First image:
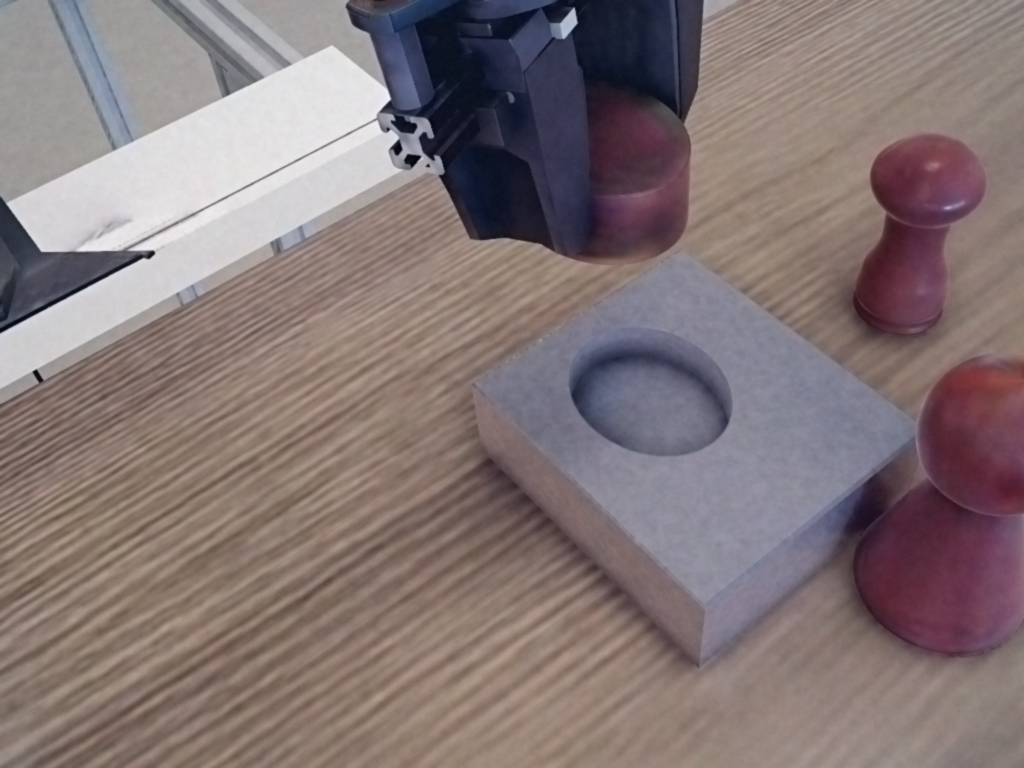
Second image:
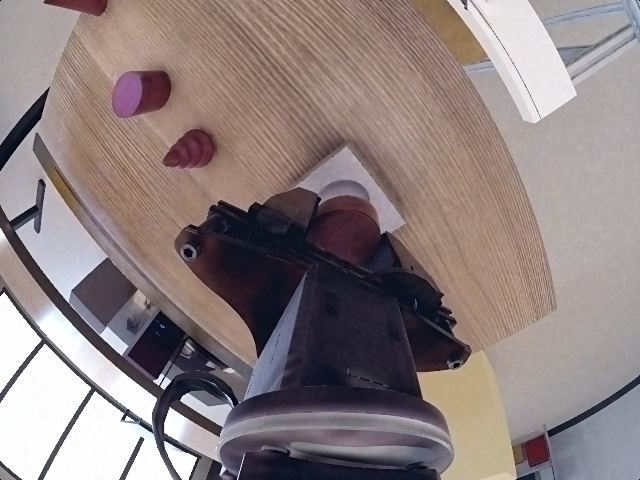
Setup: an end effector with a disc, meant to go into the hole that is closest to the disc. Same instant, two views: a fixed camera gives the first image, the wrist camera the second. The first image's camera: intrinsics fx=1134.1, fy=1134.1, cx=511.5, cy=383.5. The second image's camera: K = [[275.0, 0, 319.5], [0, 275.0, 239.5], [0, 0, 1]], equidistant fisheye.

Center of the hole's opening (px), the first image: [649, 388]
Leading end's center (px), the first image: [598, 205]
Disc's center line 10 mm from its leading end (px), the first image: [598, 167]
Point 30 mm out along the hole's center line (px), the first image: [651, 303]
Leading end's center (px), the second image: [341, 227]
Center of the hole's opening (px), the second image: [341, 205]
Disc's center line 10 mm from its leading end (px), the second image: [340, 236]
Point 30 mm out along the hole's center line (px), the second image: [337, 224]
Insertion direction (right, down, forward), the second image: [0.15, -0.50, 0.85]
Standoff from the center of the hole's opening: 55.0 mm
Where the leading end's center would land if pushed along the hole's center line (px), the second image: [348, 191]
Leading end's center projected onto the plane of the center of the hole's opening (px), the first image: [602, 374]

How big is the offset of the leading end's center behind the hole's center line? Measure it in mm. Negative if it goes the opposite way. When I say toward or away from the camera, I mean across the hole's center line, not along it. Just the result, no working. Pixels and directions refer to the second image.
-11.8

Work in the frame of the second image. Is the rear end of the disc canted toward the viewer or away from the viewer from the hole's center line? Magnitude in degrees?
0°

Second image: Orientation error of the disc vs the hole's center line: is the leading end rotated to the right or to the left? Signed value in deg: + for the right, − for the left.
-1

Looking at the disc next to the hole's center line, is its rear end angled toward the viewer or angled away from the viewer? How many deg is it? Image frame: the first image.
1° away

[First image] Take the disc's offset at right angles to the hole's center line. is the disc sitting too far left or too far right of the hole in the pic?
too far left

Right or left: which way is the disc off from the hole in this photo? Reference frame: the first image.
It's off to the left.

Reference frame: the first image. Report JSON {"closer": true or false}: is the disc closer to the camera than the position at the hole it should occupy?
{"closer": false}

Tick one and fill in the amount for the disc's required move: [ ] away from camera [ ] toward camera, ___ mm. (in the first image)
Toward camera, 4.4 mm
